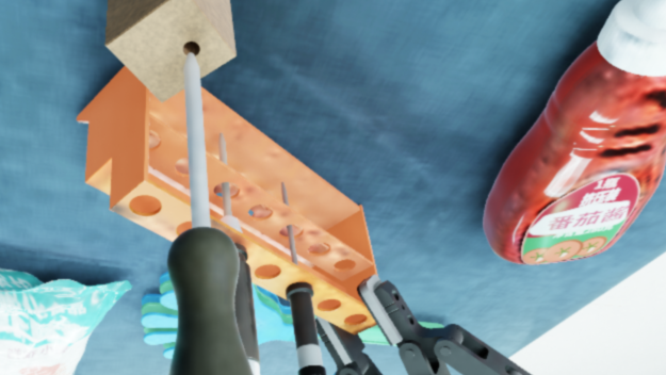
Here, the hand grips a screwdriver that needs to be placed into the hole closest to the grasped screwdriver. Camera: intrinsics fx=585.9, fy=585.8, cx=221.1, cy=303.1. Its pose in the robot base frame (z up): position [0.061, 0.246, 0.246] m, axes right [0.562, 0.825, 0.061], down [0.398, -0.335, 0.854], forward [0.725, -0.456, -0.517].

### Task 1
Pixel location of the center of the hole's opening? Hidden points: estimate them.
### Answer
(191, 49)
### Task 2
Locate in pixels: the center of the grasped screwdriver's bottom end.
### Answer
(190, 55)
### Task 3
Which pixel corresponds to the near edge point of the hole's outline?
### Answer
(191, 41)
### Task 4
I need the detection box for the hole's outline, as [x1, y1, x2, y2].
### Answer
[182, 41, 200, 56]
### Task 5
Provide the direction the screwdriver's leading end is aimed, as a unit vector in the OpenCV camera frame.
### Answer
[-0.07, -0.89, 0.45]
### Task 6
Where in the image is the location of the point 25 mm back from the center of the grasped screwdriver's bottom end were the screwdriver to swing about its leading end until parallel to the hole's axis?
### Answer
(193, 102)
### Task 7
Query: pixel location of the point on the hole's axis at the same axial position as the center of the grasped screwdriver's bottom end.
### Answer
(191, 56)
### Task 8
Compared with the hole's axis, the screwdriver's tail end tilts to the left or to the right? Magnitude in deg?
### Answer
0 deg
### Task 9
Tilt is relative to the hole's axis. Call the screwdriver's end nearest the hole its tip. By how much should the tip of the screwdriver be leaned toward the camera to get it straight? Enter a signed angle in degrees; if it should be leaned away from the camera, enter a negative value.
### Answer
-5°
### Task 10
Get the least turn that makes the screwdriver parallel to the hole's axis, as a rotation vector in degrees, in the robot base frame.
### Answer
[-2, -4, 0]
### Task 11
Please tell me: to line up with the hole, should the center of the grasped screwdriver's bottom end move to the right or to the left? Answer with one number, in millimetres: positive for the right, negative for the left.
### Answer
0
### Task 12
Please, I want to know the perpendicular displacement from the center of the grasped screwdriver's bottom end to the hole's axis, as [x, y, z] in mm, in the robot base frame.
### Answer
[0.4, 0.1, 0.0]
